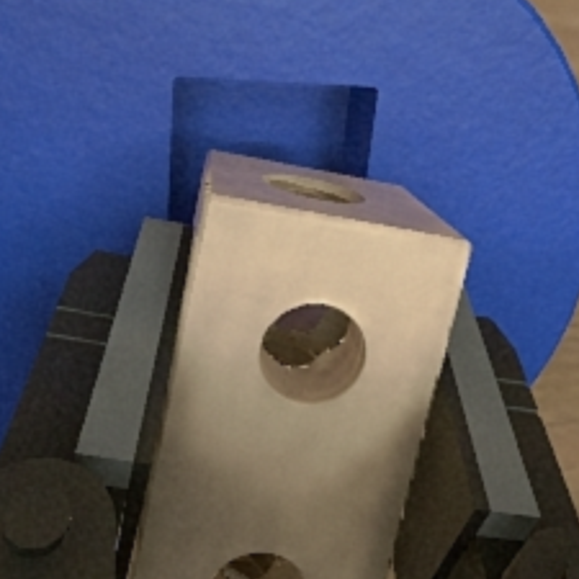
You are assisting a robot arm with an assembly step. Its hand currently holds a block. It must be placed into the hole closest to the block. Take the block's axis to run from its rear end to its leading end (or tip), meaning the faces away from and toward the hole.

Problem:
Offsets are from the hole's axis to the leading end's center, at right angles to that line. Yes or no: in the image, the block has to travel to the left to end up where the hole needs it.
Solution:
No

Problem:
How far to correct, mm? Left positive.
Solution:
-3 mm

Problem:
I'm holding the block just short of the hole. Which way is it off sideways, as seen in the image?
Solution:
Left.

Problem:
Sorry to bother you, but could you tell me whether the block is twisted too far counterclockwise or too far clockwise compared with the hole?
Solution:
Clockwise

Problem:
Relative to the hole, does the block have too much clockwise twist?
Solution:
Yes.

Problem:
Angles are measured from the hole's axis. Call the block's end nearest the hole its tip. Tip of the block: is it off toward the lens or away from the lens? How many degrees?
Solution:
Away from the lens, 10.4°

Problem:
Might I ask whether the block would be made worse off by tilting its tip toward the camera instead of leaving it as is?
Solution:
No

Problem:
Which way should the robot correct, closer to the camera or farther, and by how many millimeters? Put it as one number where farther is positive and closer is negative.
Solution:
-7 mm
